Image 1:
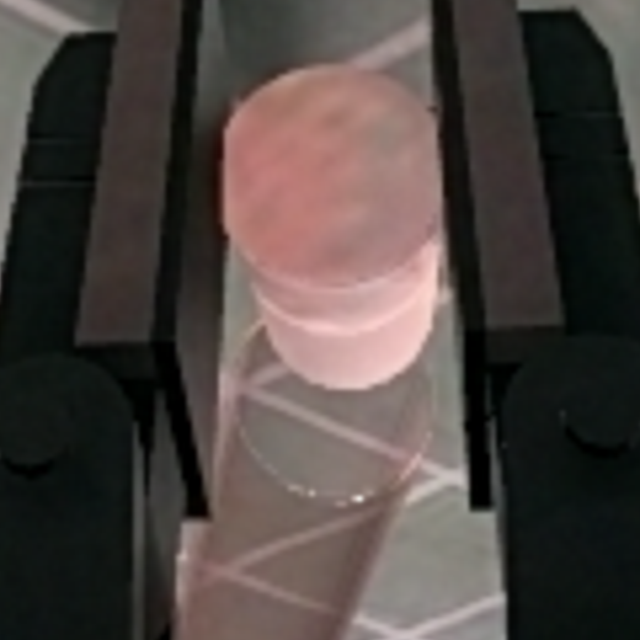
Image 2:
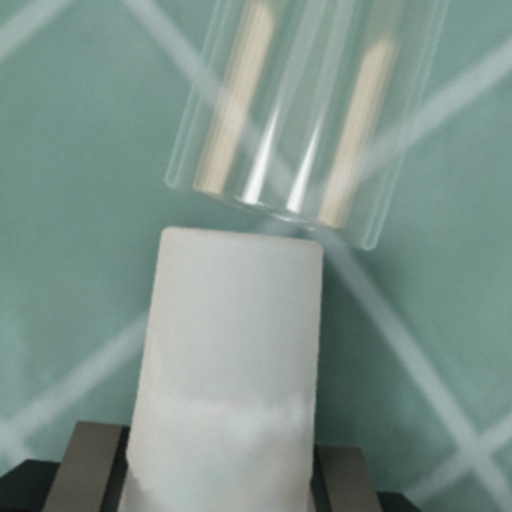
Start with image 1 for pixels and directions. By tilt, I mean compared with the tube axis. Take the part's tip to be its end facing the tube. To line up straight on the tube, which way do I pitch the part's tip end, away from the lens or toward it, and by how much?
Toward the lens, 7°

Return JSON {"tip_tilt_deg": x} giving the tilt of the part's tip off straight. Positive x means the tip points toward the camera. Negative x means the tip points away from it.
{"tip_tilt_deg": -7}

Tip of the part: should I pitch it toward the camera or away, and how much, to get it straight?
Toward, 7°

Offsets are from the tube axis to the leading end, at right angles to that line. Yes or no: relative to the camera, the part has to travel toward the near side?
Yes

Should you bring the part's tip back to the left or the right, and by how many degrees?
The left, 10°
